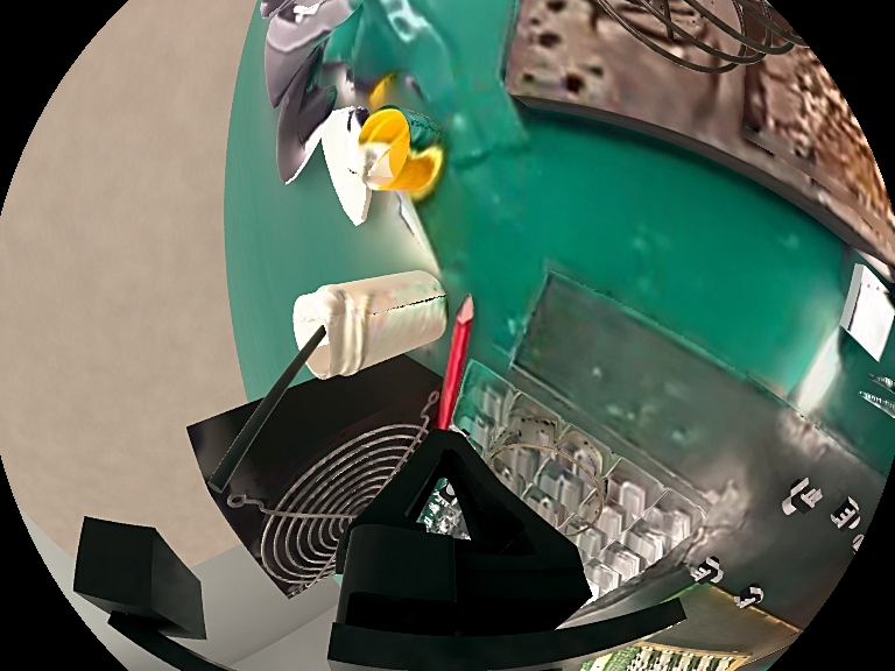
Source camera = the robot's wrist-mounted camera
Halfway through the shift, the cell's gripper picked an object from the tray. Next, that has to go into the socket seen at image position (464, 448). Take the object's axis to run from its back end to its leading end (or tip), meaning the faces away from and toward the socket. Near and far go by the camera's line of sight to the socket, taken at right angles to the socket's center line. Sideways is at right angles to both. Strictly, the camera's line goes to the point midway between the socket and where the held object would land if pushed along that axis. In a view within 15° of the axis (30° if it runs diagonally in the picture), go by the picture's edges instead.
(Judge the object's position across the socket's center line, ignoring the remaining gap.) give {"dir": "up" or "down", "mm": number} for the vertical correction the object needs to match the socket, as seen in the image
{"dir": "down", "mm": 4.4}

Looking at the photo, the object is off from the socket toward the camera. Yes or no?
Yes

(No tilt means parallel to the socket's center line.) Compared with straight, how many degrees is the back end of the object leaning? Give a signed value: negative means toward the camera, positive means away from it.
-7°

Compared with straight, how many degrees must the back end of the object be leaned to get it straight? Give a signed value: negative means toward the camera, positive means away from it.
+7°

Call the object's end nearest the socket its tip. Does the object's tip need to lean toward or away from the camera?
It needs to lean toward the camera.
